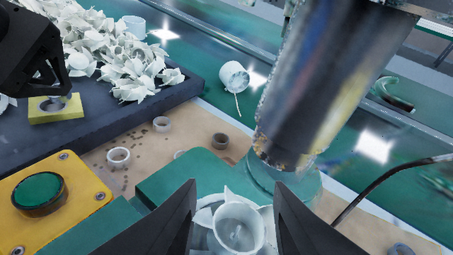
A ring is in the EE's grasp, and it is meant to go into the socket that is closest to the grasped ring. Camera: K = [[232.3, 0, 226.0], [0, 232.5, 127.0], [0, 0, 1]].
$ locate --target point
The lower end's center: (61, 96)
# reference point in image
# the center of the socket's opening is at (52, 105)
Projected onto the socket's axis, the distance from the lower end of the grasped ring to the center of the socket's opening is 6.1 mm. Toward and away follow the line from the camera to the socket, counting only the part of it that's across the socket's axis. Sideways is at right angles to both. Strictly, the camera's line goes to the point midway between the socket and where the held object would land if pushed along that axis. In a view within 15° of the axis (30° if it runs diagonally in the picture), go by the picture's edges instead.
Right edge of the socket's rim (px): (65, 103)
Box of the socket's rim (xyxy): [39, 99, 65, 111]
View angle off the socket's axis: 55°
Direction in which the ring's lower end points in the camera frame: [-0.14, 0.59, 0.80]
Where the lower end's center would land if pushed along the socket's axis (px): (62, 100)
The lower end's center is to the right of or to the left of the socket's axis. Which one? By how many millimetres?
10.2 mm right
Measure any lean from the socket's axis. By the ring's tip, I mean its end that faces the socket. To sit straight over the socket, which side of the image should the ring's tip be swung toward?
Left
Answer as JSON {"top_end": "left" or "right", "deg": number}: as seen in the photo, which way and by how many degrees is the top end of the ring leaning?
{"top_end": "left", "deg": 12}
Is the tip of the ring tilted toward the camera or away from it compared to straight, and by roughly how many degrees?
Away from the camera, 9°
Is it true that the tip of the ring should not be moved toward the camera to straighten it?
No
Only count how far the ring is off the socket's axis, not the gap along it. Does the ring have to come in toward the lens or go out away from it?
in
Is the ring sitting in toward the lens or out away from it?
out
